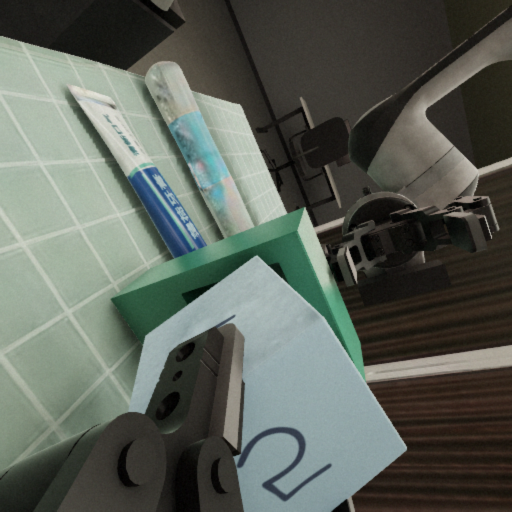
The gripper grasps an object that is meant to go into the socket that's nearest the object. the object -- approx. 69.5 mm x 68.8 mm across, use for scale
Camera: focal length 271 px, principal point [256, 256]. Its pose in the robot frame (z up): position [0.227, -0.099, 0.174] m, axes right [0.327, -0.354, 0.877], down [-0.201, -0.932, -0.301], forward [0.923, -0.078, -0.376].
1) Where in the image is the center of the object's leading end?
[239, 339]
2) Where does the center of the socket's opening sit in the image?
[250, 325]
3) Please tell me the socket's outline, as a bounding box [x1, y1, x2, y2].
[180, 261, 323, 374]
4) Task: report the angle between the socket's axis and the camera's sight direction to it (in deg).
41°
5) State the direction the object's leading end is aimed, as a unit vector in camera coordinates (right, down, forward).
[-0.26, -0.25, 0.93]
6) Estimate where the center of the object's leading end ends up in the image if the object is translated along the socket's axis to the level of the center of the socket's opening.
[250, 314]
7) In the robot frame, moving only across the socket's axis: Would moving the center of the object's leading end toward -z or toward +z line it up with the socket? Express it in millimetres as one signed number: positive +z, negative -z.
-3.3
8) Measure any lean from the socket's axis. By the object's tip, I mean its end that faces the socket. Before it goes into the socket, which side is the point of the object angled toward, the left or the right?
It's angled toward the left.
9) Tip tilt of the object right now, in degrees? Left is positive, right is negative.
+24°
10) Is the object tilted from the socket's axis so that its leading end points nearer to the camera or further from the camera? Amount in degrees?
Further, 20°
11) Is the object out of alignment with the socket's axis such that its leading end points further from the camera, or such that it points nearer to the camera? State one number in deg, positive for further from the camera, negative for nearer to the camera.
20
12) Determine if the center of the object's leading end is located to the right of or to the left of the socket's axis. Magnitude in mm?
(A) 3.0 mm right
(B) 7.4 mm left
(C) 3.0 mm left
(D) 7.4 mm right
C
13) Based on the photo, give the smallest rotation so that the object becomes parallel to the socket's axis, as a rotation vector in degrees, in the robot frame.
[7, -30, -3]
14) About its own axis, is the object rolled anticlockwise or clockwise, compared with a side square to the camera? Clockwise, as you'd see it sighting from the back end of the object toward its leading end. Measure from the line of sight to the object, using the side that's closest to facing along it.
Anticlockwise
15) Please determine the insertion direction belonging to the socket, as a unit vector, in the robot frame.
[0.97, 0.23, 0.00]
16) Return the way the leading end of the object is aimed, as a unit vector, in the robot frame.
[0.83, 0.25, -0.50]
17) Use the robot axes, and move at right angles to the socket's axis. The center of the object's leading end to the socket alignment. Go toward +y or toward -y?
-y
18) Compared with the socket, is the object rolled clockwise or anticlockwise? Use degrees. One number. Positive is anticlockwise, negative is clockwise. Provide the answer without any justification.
7
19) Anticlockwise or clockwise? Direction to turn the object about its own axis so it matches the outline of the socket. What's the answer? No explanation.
Clockwise
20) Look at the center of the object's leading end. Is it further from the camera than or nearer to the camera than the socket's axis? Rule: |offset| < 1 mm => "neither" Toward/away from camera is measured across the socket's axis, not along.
Nearer
